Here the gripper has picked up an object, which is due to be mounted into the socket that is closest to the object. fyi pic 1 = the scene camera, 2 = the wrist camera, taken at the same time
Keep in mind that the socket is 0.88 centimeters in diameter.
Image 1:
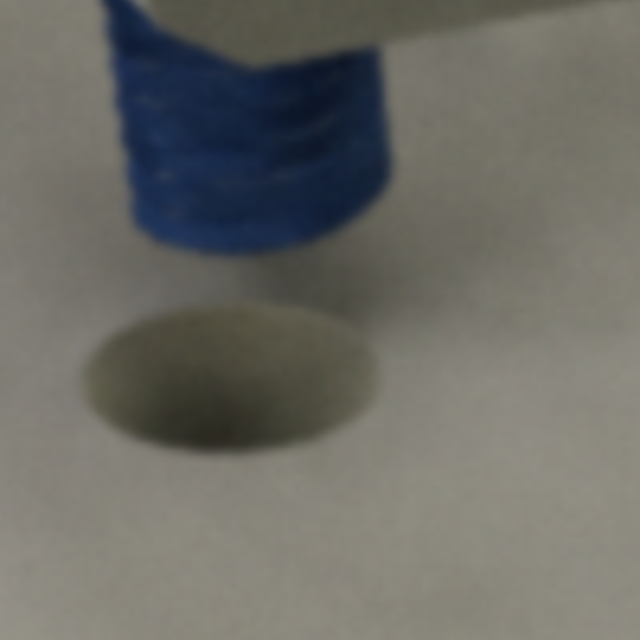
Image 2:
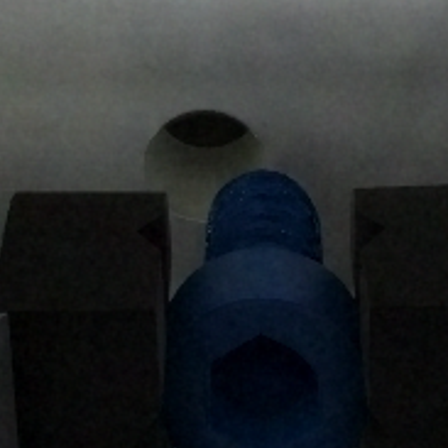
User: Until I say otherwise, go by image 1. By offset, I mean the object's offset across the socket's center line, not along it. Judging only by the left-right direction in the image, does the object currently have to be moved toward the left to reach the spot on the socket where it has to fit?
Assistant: Yes
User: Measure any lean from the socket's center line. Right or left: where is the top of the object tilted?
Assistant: left
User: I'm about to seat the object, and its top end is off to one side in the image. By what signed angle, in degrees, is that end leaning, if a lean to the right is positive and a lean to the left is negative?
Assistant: -4°
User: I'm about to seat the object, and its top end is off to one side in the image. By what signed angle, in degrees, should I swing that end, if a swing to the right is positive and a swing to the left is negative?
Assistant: 4°
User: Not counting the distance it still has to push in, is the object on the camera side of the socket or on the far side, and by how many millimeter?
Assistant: On the far side, 5.0 mm.
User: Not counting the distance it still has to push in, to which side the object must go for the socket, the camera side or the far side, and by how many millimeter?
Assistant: To the camera side, 5.0 mm.
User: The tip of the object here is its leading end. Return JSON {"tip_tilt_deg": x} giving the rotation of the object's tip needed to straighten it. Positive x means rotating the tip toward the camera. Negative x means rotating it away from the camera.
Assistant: {"tip_tilt_deg": 3}
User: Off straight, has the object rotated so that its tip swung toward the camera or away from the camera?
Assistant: Away from the camera
